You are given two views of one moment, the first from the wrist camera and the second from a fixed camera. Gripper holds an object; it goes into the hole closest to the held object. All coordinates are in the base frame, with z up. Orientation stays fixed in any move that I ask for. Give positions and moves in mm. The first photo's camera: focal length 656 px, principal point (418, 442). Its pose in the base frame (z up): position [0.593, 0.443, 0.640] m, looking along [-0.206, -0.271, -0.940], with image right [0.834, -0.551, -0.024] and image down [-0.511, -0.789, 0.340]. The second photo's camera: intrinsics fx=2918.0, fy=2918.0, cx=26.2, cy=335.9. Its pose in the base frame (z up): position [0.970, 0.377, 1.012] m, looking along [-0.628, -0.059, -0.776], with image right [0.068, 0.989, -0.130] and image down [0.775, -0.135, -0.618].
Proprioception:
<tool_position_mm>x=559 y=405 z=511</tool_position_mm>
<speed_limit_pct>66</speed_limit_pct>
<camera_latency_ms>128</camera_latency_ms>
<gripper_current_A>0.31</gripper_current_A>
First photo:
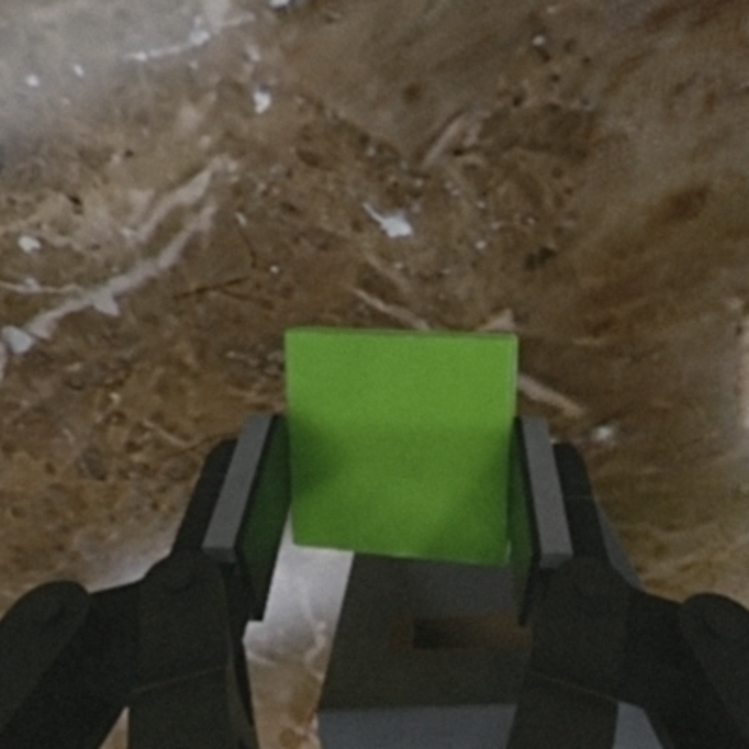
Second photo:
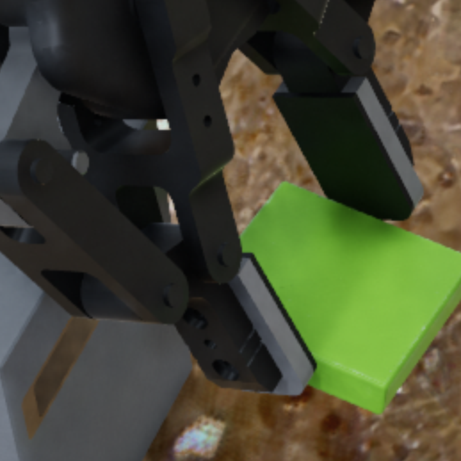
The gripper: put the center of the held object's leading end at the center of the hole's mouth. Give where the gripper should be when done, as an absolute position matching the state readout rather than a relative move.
x=569 y=370 z=508
